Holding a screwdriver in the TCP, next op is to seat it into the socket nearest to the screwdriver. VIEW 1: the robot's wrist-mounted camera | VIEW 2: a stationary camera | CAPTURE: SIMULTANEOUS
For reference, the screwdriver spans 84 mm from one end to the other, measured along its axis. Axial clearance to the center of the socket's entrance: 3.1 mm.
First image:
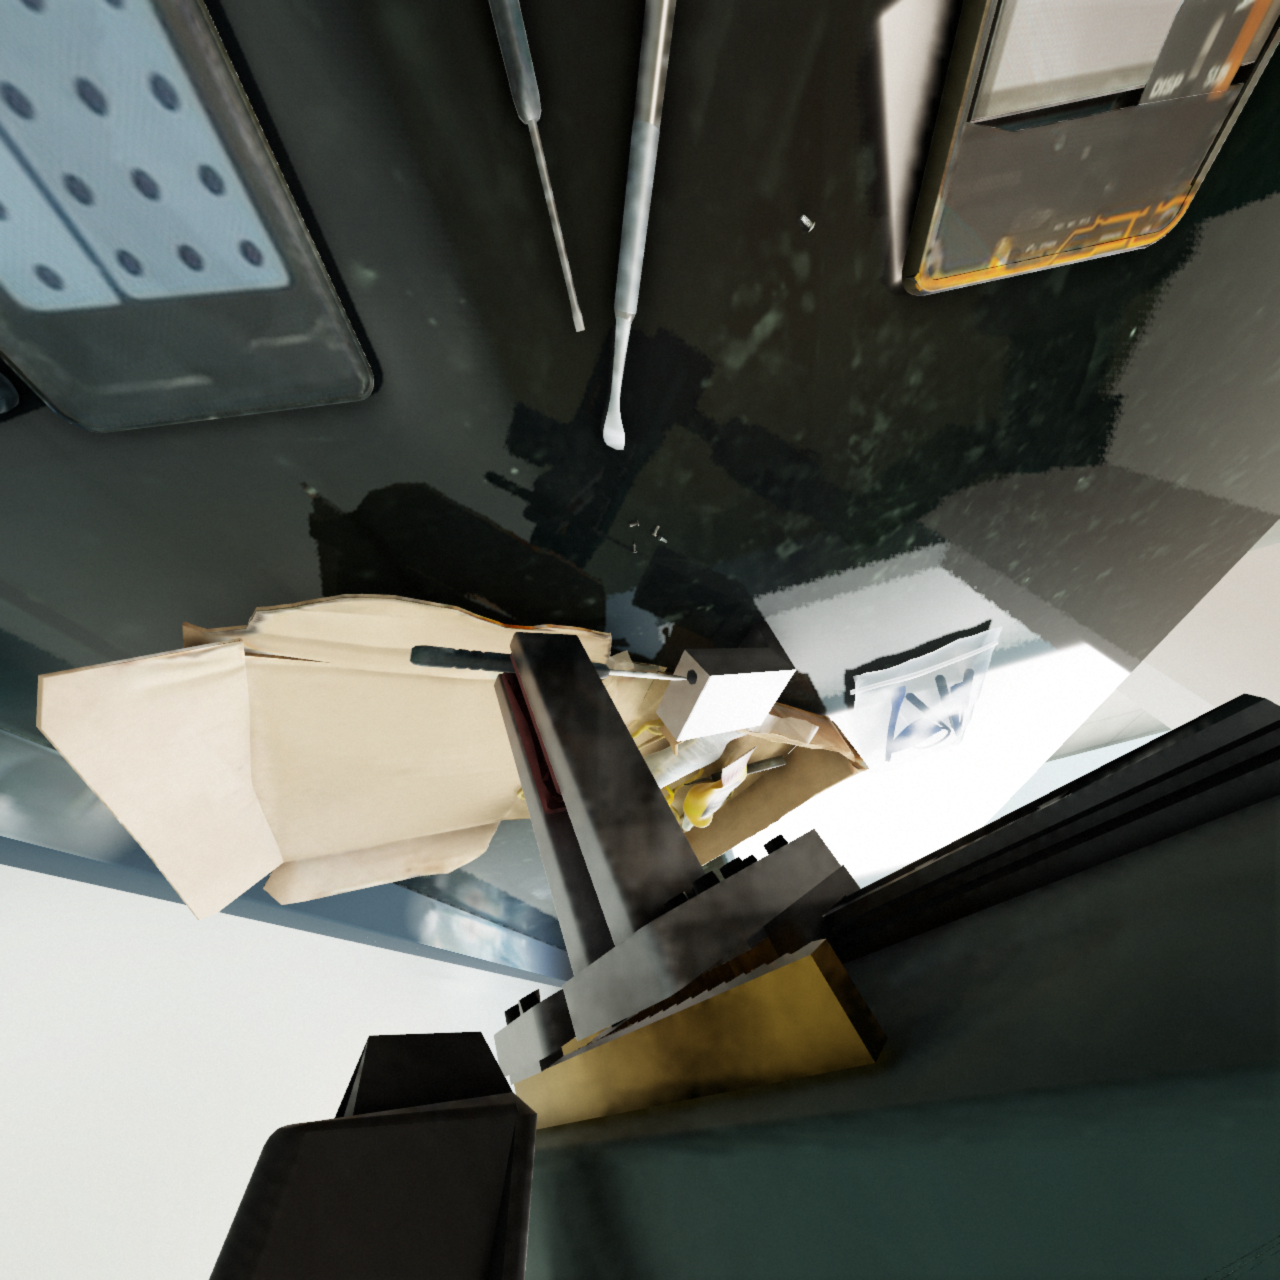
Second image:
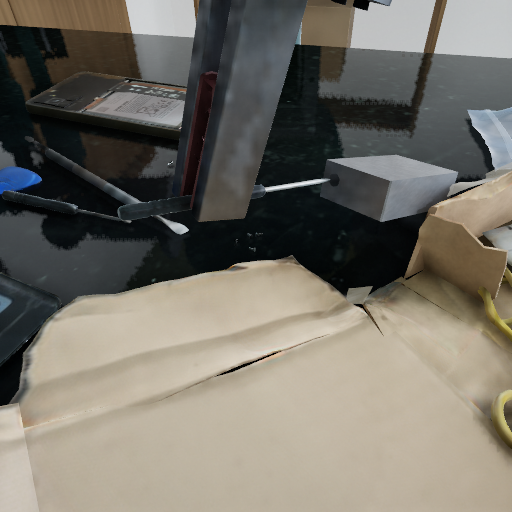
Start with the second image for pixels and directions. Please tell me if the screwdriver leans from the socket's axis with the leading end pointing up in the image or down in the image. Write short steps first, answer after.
Leading end at (329, 179)
50 mm back along its center line: (219, 197)
If it were straight, that would be at (227, 190)
The difference has a component of 6.1 px down in the image
At about 3.04 px/mm, that's 6.1 / 3.04 = 2.0 mm
Its back end leans asin(2.0 / 50) = 2° that way, so its leading end points up in the image
=> up
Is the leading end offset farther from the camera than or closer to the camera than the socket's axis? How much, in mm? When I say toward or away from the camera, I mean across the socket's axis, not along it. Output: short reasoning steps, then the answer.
The second image: leading end at (329, 179), socket at (334, 180)
The first image: leading end at (686, 678), socket at (691, 677)
Let g be the gap along the axis, d the offset away from the second image's camera, and s the offset downward in the second image
s ≈ -0.4 mm
In the second image it looks 1.8 mm out along the axis: 0.65 g + 0.76 d = 1.8
In the first image it looks 2.1 mm out along the axis: 0.74 g - 0.24 d + 0.63 s = 2.1
Solving: g = 3.1 mm, d = -0.3 mm
=> closer, 0.3 mm
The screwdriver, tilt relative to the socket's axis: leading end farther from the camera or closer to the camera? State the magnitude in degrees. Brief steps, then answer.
If it were straight, the screwdriver would be seen about 41° from end-on
It's seen about 48° from end-on
Its back end leans 48 - 41 = 7° farther from the camera, so its leading end points closer to the camera
=> closer, 7 degrees
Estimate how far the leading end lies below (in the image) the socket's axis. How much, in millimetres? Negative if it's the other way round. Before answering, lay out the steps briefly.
Leading end at (329, 179), socket at (334, 180)
Gap along the axis ≈ 3.1 mm
Pushed straight in, it lands at (334, 178)
Its miss has a component of 1.0 px up in the image
Scale that way ≈ 2.51 px/mm
Offset = 1.0 / 2.51 = 0.4 mm
=> -0.4
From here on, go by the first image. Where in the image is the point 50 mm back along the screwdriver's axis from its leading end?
(550, 667)
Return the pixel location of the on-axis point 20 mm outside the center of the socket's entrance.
(646, 680)
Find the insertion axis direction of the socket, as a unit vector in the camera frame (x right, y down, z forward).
[0.82, 0.00, 0.57]
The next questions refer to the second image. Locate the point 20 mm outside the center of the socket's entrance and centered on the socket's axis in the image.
(298, 183)
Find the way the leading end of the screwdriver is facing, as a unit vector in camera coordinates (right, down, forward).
[0.84, -0.22, 0.50]
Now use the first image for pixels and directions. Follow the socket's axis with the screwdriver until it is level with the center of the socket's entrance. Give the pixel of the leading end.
(692, 678)
